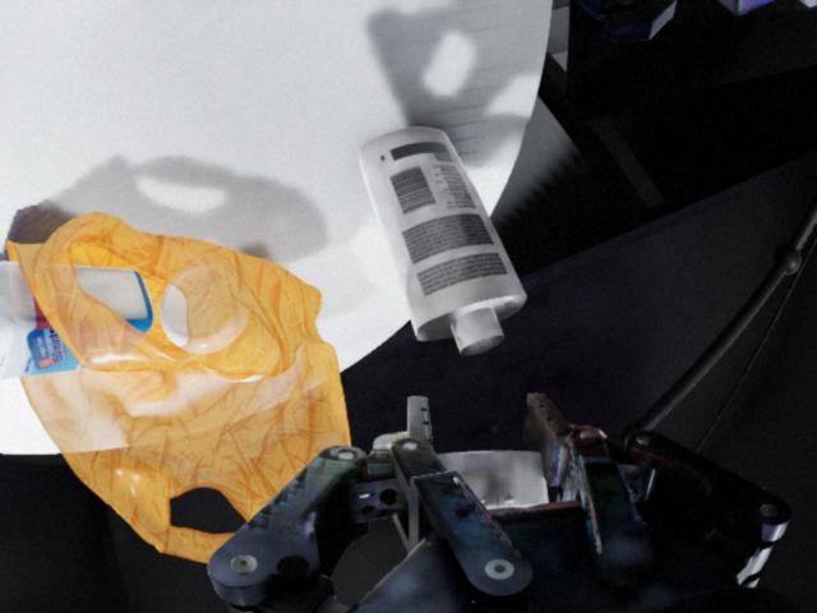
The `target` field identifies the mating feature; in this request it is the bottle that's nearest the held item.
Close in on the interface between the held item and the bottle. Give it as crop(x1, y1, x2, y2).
crop(360, 260, 660, 560)
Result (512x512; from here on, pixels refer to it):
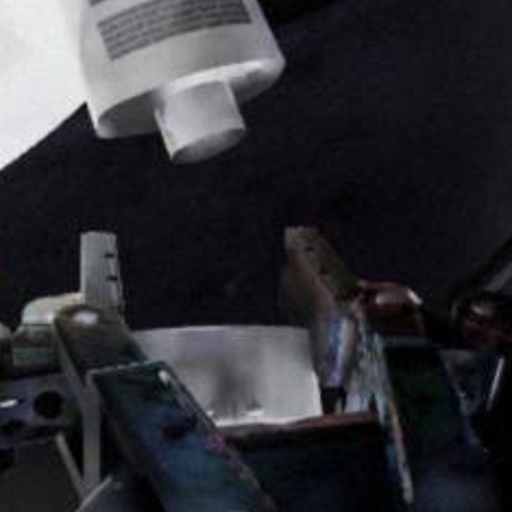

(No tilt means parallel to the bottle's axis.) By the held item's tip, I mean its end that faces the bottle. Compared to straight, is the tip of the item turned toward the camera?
No

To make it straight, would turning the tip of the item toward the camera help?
Yes

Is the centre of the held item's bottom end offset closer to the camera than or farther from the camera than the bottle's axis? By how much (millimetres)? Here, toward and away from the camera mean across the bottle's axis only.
7 mm farther
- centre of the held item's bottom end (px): x=207, y=344
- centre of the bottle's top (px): x=209, y=146
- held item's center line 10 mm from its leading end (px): x=210, y=388
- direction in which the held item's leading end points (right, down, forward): [0.01, -0.80, 0.59]
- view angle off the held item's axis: 75.1°
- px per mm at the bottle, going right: 4.5
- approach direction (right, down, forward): [-0.29, -0.87, 0.40]
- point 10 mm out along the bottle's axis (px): x=225, y=187

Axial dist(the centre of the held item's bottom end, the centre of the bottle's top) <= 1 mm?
no
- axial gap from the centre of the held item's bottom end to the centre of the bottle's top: 41 mm
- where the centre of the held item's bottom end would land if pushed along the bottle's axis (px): x=150, y=176
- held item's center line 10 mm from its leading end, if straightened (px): x=222, y=386
